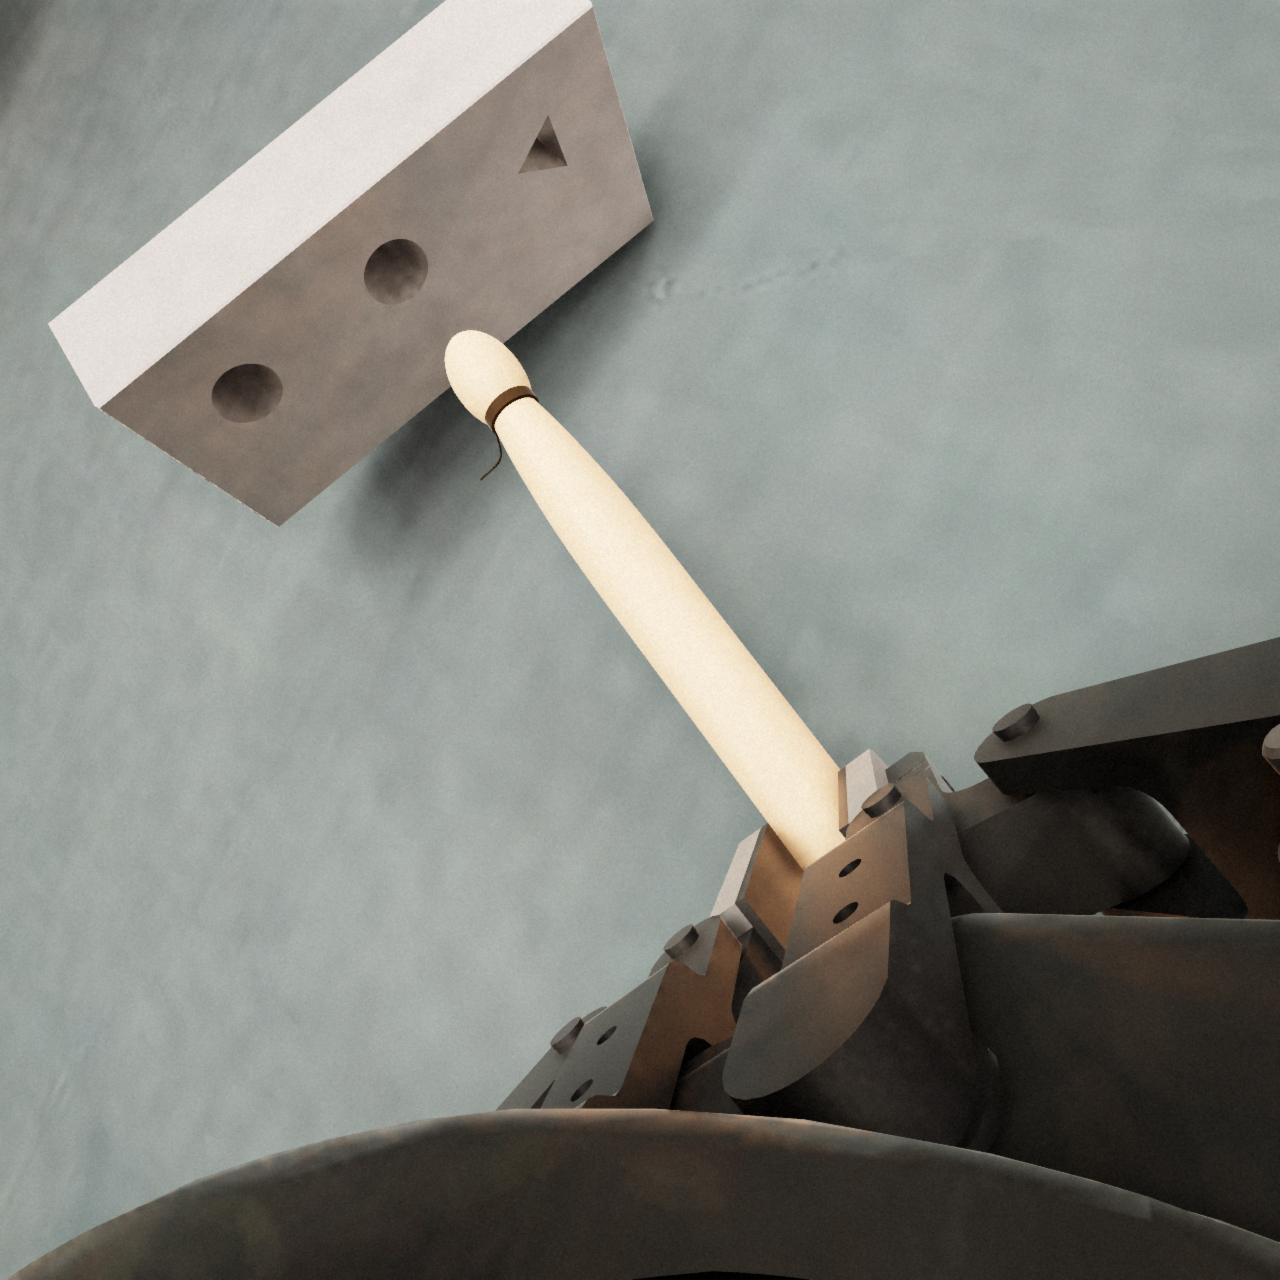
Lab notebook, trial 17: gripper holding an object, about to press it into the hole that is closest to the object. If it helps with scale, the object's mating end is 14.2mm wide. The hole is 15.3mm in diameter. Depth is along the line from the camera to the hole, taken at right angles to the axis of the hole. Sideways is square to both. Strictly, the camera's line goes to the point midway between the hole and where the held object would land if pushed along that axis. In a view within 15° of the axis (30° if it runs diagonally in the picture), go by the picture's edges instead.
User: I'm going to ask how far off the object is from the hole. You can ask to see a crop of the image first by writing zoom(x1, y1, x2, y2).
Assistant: zoom(250, 90, 690, 530)
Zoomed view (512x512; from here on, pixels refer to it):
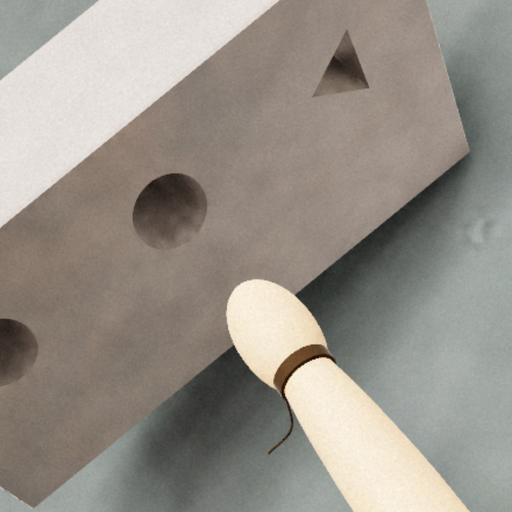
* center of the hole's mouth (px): (170, 212)
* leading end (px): (241, 290)
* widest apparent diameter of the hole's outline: 81 px
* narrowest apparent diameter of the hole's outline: 69 px
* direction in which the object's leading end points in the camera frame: [-0.58, -0.78, 0.22]
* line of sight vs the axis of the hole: 40.2°
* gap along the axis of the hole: 28 mm
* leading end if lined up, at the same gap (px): (245, 297)
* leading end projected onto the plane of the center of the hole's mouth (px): (166, 204)
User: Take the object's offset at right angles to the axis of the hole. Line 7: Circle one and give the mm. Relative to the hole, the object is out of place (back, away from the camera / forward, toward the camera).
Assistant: Forward, toward the camera, 2 mm
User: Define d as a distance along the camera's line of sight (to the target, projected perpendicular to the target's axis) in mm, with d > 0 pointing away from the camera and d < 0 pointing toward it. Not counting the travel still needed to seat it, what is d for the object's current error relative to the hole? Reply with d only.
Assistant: -2
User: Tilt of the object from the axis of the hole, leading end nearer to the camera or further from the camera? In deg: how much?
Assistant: 8.9° nearer
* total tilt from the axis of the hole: 9.7°
